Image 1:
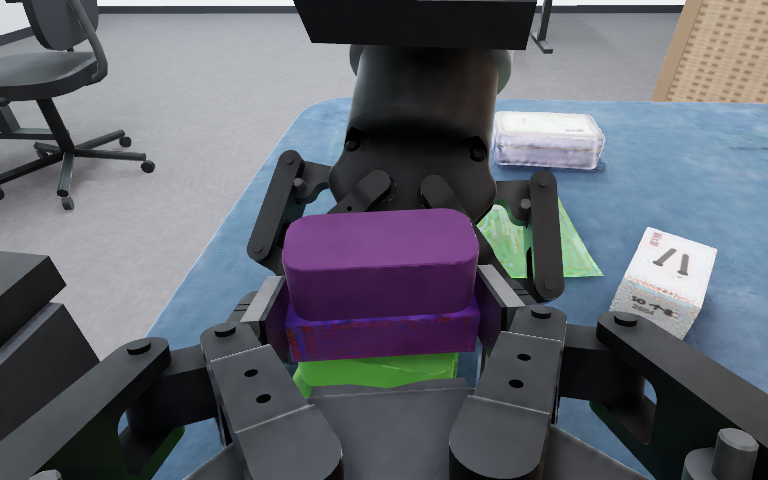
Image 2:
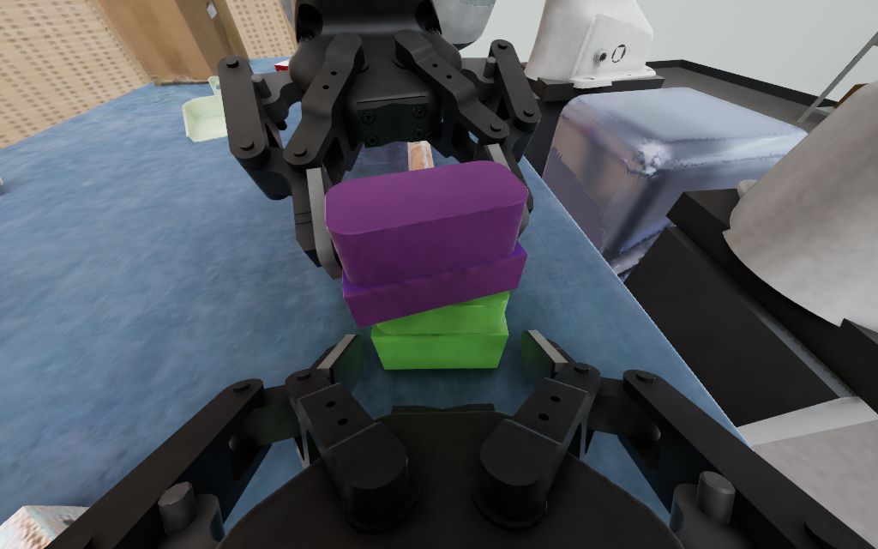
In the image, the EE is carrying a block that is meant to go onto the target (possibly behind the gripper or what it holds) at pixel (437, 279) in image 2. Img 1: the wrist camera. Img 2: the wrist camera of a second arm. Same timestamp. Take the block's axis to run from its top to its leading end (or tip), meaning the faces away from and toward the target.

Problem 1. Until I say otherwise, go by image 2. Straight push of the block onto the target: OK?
Not yet. Roll the block 16 degrees clockwise, as seen from its top. Move the block 2 mm to the right and 2 mm further from the camera. Then slide it straight on.
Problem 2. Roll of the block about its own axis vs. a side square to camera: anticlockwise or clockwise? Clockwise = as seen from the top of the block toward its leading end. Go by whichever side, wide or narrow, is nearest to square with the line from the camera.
anticlockwise
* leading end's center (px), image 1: (382, 323)
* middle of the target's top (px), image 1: (376, 331)
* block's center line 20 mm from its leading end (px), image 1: (381, 285)
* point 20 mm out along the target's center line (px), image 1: (374, 293)
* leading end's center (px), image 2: (432, 278)
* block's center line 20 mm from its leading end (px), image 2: (430, 242)
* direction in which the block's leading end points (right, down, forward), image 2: [0.02, 0.68, 0.73]
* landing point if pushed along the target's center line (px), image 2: (432, 283)
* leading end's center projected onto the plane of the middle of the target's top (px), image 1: (382, 328)
